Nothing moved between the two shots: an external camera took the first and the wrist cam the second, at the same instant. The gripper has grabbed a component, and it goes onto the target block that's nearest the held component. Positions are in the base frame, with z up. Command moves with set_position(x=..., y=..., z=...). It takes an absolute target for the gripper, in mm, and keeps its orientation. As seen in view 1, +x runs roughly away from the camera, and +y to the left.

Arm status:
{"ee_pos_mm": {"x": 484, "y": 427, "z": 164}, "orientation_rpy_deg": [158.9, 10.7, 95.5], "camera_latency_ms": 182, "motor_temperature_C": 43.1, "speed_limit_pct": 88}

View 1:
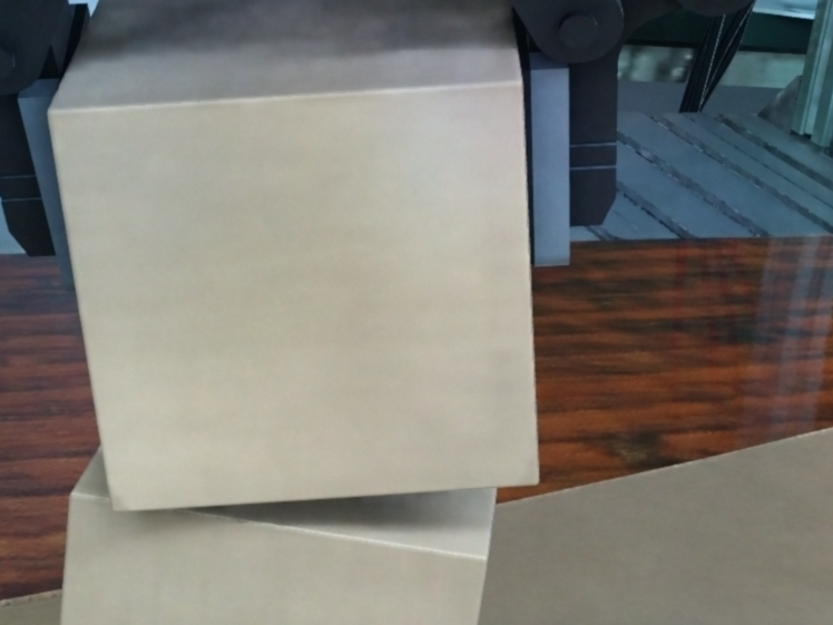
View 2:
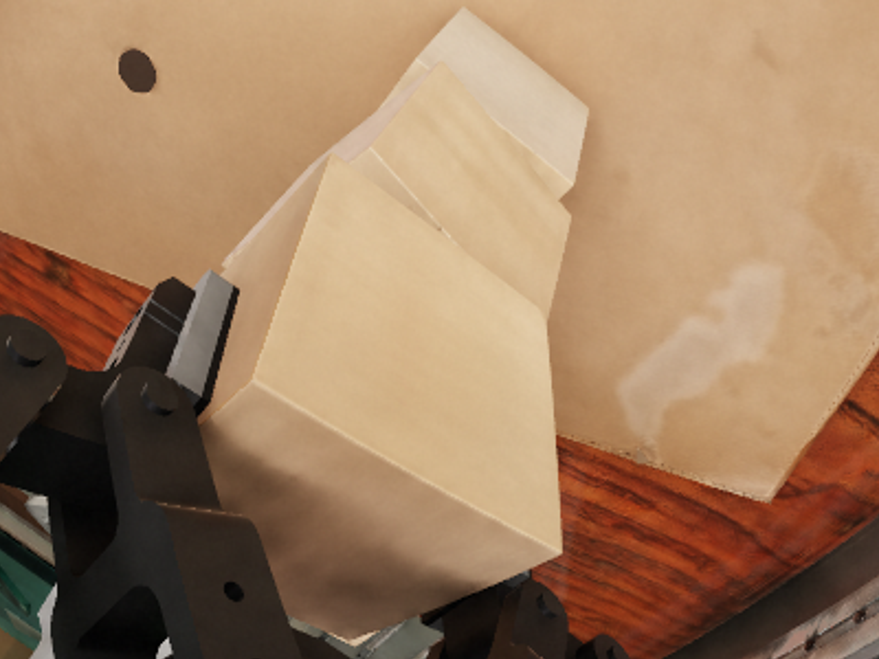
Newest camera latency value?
182 ms
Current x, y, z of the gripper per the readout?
{"x": 484, "y": 427, "z": 164}
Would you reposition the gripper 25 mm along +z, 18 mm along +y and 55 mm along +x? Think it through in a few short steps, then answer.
Now at {"x": 484, "y": 427, "z": 164}
Move by {"x": 55, "y": 18, "z": 25}
x: 484 + 55 = 539
y: 427 + 18 = 445
z: 164 + 25 = 189
So: set_position(x=539, y=445, z=189)
